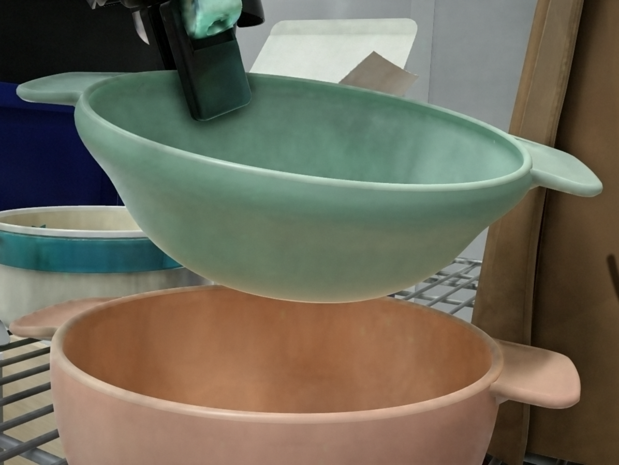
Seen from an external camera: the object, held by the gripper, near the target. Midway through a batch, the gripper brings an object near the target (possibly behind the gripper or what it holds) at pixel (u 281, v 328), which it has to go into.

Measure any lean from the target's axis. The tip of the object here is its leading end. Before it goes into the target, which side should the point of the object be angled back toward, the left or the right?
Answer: It should be angled back toward the right.
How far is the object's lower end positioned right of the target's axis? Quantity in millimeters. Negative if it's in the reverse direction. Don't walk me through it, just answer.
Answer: 2.2
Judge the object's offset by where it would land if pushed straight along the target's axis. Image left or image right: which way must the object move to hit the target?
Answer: Image left
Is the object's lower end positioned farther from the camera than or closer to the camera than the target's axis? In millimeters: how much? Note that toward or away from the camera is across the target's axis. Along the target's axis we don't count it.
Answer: 13.4 mm farther
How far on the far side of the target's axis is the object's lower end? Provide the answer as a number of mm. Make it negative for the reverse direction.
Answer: 13.4
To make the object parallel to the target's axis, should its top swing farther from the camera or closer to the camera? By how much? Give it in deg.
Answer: 15 deg farther
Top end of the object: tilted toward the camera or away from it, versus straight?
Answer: Toward
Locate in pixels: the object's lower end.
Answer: x=292, y=240
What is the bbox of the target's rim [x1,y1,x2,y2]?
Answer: [62, 284, 492, 412]
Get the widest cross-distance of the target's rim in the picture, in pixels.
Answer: 430
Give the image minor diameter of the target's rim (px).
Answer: 128
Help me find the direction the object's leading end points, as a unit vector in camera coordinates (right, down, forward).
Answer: [-0.14, 0.92, 0.38]
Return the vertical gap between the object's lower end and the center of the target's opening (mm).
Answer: 23.3
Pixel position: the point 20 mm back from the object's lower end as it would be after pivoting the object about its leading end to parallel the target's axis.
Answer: x=295, y=172
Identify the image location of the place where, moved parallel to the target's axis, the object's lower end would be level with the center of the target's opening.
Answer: x=289, y=316
